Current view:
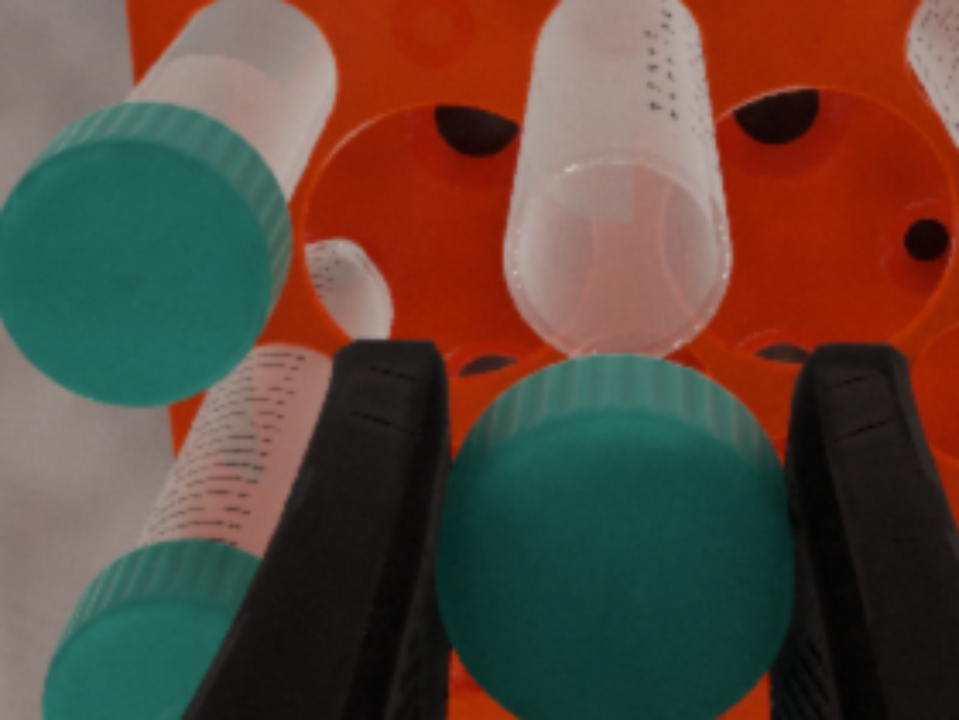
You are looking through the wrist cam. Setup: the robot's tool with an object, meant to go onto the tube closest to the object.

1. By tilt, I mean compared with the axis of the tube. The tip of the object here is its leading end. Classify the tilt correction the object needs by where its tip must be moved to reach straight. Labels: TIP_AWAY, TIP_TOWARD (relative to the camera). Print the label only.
TIP_TOWARD

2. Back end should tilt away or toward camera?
away

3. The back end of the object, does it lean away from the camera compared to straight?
No

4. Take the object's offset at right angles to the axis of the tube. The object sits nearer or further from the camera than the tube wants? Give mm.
Further, 7.2 mm.

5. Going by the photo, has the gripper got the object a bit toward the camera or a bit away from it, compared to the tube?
A bit away from the camera, 7.2 mm.
